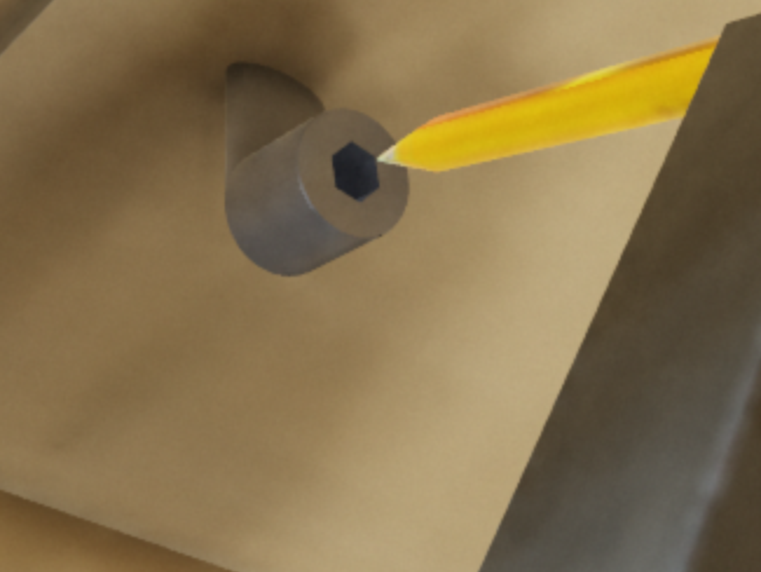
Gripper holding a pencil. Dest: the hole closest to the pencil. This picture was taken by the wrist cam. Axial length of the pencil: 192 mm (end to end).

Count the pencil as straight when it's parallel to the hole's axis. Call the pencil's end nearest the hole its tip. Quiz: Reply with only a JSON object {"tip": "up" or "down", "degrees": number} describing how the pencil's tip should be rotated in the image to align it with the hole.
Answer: {"tip": "down", "degrees": 7}

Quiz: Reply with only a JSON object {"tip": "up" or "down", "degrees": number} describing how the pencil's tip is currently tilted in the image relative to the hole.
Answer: {"tip": "up", "degrees": 7}

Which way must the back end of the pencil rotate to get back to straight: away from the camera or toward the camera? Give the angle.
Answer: Away from the camera, 18°
